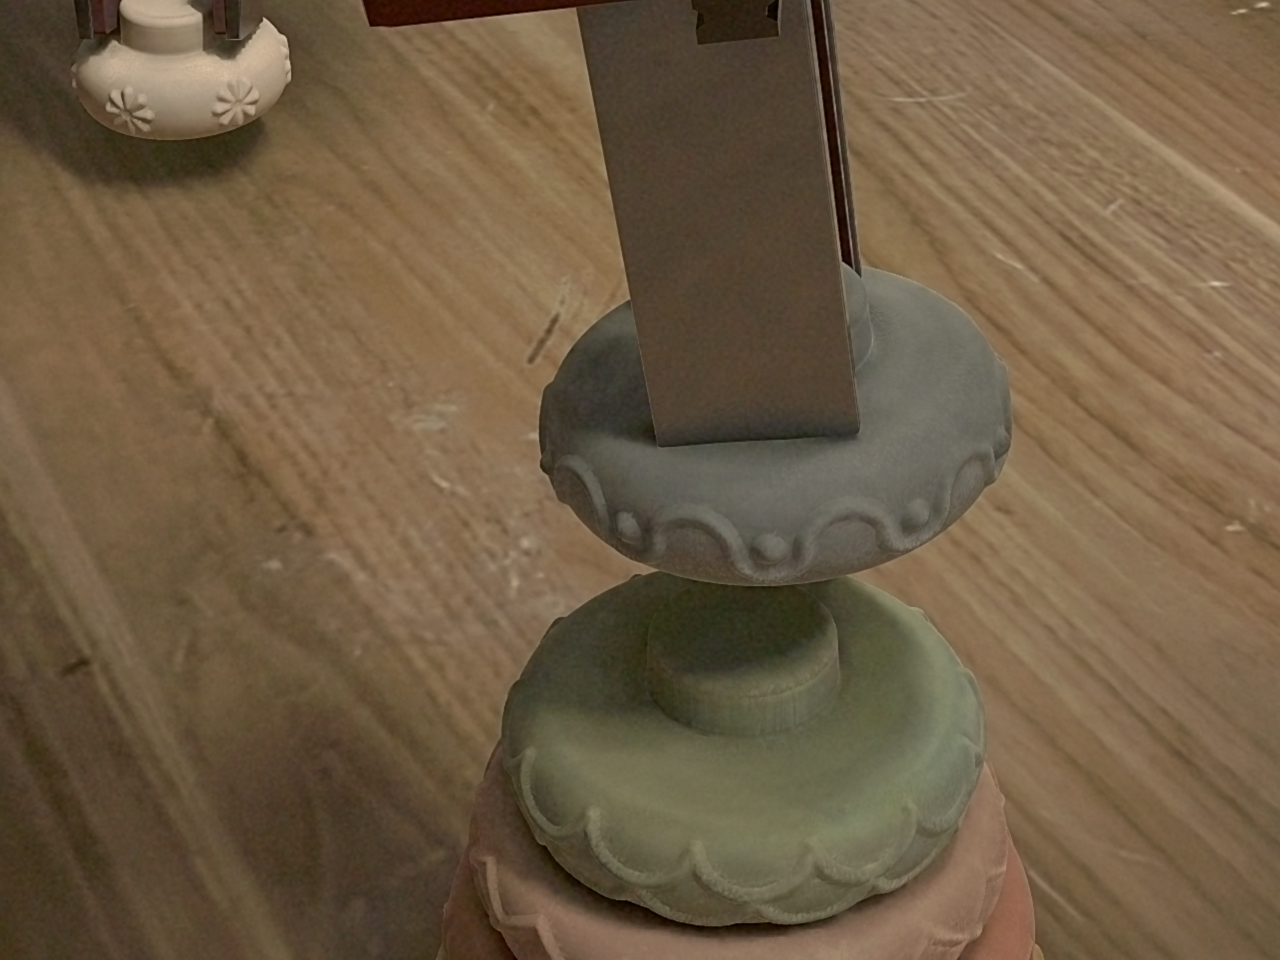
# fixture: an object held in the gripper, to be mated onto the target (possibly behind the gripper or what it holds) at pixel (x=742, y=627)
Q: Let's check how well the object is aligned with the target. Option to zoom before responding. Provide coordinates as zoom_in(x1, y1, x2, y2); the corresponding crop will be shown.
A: zoom_in(500, 170, 1120, 790)
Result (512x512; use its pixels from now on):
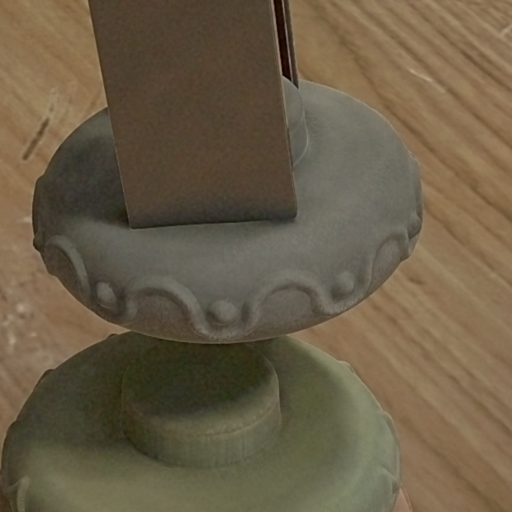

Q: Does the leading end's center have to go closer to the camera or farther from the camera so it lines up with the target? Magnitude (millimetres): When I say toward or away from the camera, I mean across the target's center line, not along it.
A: 5 mm closer

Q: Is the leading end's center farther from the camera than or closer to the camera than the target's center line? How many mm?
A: 5 mm farther

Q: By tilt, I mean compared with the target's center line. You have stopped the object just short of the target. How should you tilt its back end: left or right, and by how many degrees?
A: Right, 4°

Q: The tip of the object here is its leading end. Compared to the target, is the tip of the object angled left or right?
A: Right.
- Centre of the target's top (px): (200, 377)
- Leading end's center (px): (230, 246)
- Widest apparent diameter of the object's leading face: 345 px
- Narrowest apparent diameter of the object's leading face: 194 px
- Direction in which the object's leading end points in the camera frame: [0.10, 0.82, 0.56]
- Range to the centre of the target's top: 34.8 cm
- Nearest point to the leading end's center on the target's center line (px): (199, 264)
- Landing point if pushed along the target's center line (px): (230, 358)
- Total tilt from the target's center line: 4°
